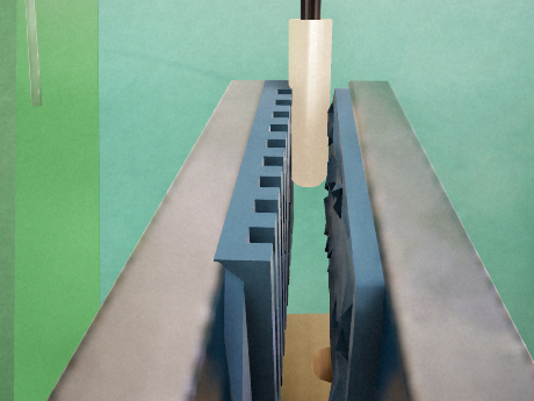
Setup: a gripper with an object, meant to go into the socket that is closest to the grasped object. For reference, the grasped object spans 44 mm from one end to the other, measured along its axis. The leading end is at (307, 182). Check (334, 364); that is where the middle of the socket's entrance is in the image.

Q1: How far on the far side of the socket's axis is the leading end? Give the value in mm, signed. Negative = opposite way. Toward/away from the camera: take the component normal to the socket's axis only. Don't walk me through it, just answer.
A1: 9
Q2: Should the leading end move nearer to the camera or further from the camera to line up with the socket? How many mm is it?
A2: 9 mm nearer
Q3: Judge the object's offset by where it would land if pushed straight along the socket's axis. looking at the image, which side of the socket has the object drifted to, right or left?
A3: left
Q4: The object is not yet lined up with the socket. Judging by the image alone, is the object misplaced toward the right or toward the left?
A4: Toward the left
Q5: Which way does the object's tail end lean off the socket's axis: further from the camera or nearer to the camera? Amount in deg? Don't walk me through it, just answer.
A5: 3° further
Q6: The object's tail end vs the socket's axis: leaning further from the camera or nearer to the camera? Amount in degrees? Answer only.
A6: 3° further
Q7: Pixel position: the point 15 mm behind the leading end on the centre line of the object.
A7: (309, 81)
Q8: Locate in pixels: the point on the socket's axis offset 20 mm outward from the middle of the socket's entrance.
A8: (331, 250)
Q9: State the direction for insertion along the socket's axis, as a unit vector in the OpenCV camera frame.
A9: [0.06, 0.92, 0.38]
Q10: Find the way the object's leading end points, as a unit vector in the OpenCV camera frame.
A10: [0.00, 0.94, 0.34]
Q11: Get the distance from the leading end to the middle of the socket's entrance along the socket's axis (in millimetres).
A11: 26
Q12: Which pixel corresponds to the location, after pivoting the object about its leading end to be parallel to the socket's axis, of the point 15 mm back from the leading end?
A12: (303, 82)
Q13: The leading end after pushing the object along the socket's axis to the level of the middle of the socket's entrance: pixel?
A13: (314, 324)
